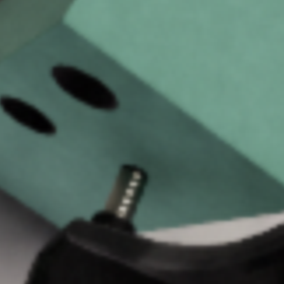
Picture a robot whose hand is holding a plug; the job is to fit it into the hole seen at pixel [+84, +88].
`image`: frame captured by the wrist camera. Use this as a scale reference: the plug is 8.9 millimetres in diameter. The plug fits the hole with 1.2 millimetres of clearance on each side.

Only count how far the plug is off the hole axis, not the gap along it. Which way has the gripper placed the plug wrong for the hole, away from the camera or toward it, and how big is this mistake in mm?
Away from the camera, 15.4 mm.

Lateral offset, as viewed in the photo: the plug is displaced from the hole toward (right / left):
Right

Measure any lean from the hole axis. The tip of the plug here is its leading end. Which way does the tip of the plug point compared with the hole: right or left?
Left
